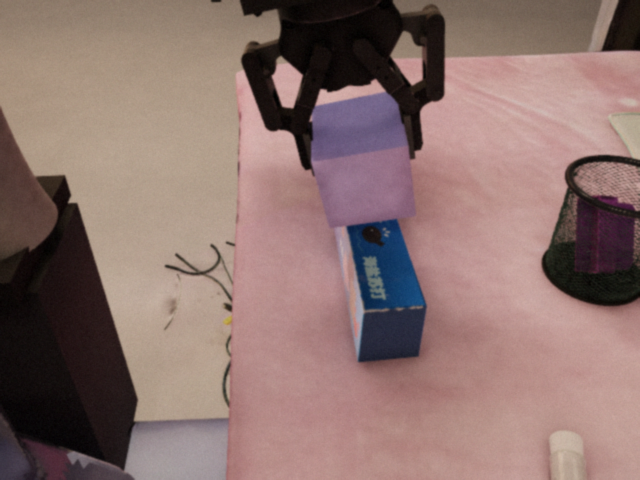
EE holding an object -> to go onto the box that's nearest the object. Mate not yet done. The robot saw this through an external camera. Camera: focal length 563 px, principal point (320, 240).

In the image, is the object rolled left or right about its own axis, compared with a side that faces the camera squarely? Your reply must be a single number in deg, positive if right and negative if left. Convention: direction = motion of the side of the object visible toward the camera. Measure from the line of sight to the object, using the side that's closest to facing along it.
-4
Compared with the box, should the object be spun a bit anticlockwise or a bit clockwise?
anticlockwise
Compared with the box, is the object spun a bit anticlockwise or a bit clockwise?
clockwise
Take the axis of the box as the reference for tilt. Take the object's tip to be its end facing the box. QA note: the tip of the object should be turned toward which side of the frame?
Left
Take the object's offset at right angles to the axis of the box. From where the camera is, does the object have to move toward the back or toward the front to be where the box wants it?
front
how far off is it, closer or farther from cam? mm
farther, 12.3 mm
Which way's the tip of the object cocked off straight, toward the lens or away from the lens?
Away
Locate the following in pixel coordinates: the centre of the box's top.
(371, 220)
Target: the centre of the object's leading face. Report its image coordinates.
(369, 192)
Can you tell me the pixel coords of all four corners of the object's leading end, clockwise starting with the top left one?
(328, 171), (407, 159), (416, 216), (329, 229)
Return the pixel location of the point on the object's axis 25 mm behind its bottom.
(365, 170)
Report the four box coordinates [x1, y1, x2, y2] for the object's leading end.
[328, 159, 416, 229]
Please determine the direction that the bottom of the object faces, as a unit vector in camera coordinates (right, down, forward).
[0.20, 0.66, 0.72]
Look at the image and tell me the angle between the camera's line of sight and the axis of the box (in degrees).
55
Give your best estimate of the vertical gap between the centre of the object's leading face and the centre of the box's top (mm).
20.0
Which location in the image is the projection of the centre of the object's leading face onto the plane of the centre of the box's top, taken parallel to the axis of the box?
(368, 212)
